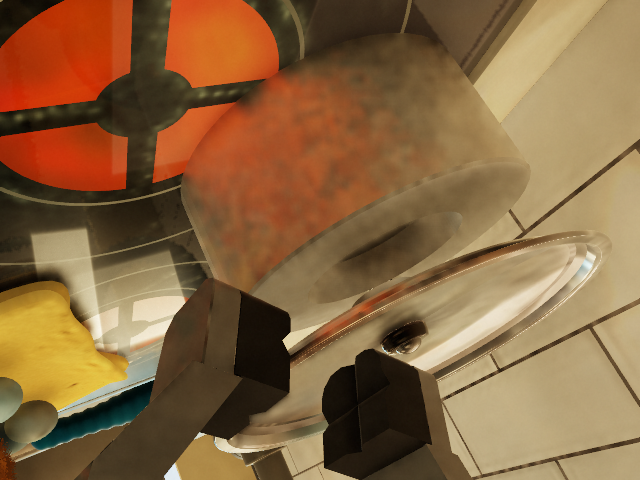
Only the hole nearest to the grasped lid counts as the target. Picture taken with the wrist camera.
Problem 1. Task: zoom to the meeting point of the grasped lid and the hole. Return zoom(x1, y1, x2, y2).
zoom(170, 60, 520, 410)
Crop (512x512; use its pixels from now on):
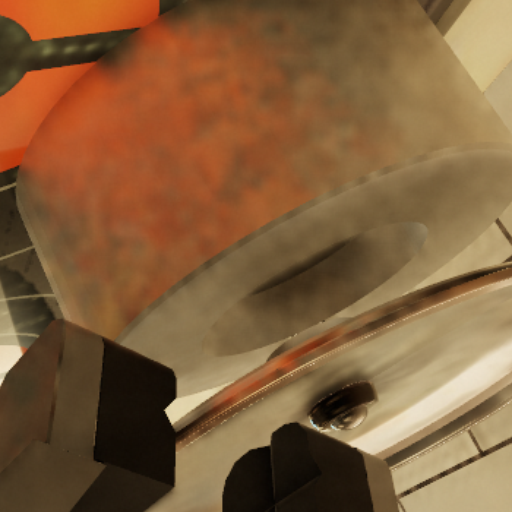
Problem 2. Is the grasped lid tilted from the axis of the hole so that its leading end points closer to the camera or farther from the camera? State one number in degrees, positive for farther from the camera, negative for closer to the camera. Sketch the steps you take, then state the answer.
If it were straight, the grasped lid would be seen about 79° from end-on
It's seen about 72° from end-on
Its rear end leans 79 - 72 = 7° closer to the camera, so its leading end points farther from the camera
=> 7
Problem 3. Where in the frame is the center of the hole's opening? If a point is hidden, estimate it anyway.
(315, 294)
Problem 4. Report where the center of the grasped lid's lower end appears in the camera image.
(311, 345)
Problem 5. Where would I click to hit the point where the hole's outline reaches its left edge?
(205, 353)
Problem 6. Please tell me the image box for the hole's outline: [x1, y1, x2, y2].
[202, 221, 427, 356]
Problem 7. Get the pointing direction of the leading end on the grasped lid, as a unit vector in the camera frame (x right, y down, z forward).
[-0.40, -0.80, 0.44]
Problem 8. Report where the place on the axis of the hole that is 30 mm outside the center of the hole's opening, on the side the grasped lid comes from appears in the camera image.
(409, 462)
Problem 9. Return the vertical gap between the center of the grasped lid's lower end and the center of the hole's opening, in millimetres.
6.8 mm
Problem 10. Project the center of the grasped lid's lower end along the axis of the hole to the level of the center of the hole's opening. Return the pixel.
(292, 310)
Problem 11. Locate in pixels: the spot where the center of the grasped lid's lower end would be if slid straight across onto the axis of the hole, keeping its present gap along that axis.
(335, 329)
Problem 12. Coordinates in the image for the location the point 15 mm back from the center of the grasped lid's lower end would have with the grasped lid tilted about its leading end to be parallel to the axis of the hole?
(356, 428)
